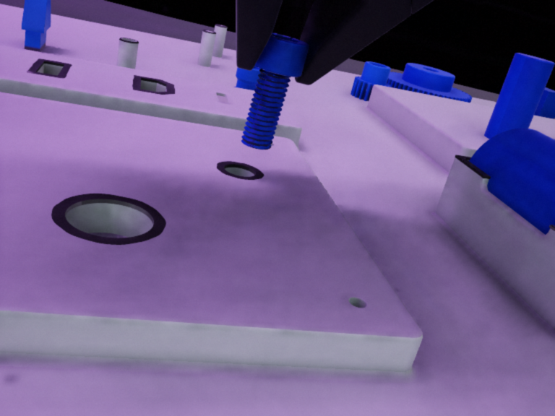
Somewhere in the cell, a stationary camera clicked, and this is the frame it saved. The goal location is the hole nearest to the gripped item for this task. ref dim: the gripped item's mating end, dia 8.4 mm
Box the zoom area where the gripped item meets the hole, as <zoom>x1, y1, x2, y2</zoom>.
<zoom>120, 10, 320, 210</zoom>
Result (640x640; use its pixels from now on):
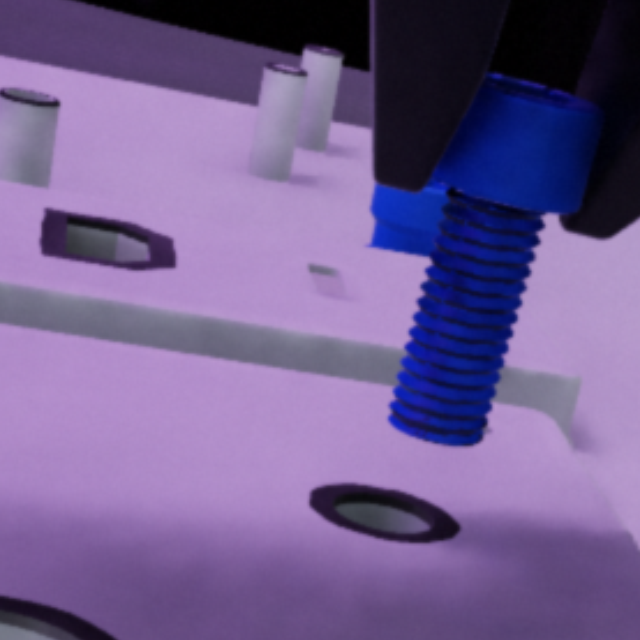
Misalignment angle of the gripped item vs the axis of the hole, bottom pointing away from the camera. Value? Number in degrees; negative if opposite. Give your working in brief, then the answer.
If it were straight, the gripped item would be seen about 73° from end-on
It's seen about 74° from end-on
Its rear end leans 74 - 73 = 1° farther from the camera, so its bottom points closer to the camera
Answer: -1
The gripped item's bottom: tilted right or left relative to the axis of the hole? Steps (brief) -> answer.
Bottom at (434, 428)
20 mm back along its center line: (493, 191)
If it were straight, that would be at (486, 190)
The difference has a component of 7.2 px right
At about 12.72 px/mm, that's 7.2 / 12.72 = 0.6 mm
Its rear end leans asin(0.6 / 20) = 2° that way, so its bottom points left
Answer: Left
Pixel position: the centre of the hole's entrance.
(383, 512)
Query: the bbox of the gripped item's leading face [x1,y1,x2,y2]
[385, 411, 482, 447]
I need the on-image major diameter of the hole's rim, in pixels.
103
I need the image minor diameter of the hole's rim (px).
35
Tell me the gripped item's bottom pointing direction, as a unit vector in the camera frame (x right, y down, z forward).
[-0.25, 0.90, 0.37]
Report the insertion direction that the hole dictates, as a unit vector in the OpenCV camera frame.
[-0.22, 0.90, 0.38]
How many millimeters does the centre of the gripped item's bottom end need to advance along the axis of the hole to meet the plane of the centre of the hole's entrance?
8.5 mm
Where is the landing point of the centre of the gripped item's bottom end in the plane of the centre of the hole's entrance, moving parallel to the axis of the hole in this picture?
(413, 523)
